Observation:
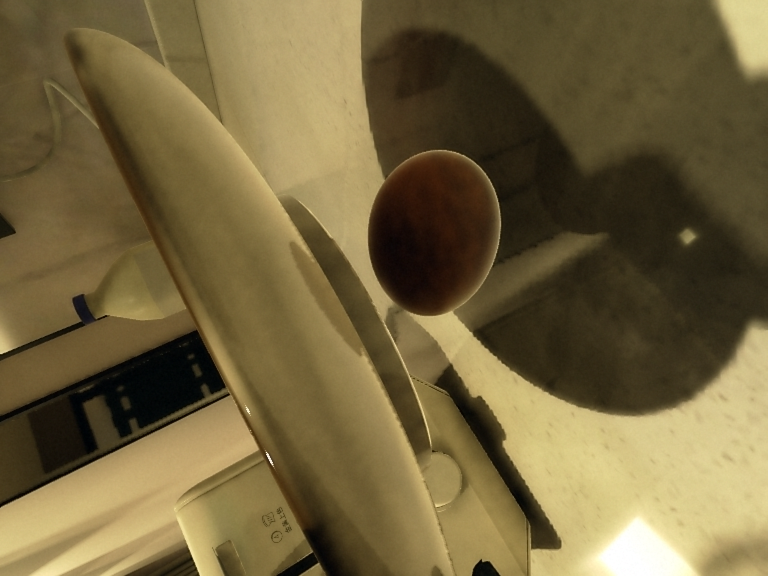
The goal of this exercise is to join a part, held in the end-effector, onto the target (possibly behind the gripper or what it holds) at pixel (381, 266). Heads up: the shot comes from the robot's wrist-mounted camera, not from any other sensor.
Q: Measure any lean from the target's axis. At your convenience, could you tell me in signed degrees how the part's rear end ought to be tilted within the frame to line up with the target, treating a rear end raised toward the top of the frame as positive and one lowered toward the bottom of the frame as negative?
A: +2°
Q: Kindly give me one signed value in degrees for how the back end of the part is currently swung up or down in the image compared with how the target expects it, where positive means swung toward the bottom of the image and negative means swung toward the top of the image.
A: +2°
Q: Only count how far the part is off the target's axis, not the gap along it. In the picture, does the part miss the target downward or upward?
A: It misses downward in the picture.
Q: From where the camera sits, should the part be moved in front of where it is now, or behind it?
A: behind
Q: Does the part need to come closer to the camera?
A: No.
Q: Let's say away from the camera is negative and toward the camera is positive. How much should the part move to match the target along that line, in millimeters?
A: -6.7 mm
